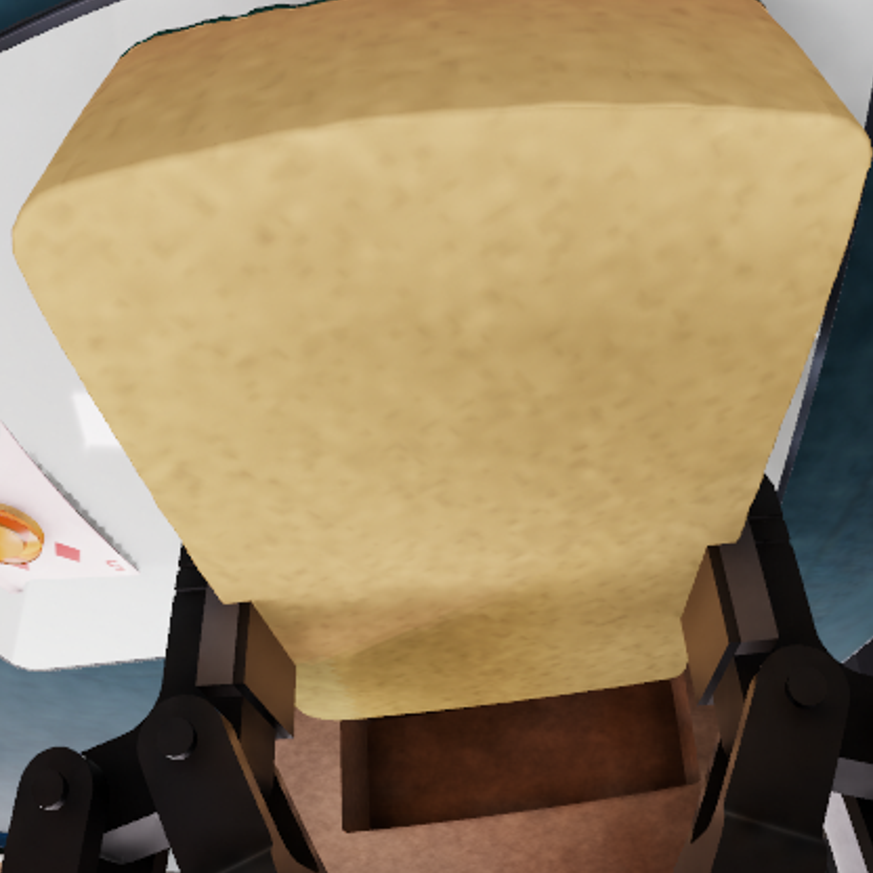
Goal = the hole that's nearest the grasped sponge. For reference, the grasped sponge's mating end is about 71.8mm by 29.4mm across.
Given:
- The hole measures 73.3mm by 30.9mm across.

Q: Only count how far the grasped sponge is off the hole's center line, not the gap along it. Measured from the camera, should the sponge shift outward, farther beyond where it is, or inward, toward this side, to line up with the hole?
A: Inward
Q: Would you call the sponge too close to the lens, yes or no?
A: No
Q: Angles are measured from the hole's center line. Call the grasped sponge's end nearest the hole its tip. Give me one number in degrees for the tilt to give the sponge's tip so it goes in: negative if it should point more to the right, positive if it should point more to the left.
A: -5°
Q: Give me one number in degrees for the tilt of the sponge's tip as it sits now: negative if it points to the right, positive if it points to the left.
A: +5°
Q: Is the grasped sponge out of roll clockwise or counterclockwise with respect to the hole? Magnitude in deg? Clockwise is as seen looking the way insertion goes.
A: 0°
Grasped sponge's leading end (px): (492, 632)
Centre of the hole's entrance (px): (513, 737)
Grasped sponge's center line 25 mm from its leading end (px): (485, 567)
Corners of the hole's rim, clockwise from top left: (336, 691), (677, 640), (708, 781), (342, 833)
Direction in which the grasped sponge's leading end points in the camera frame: [0.00, 0.46, 0.89]
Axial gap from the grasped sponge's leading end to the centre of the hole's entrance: 16 mm
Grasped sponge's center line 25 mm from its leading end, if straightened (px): (472, 568)
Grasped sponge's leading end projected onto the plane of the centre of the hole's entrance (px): (501, 664)
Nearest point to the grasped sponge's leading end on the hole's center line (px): (504, 712)
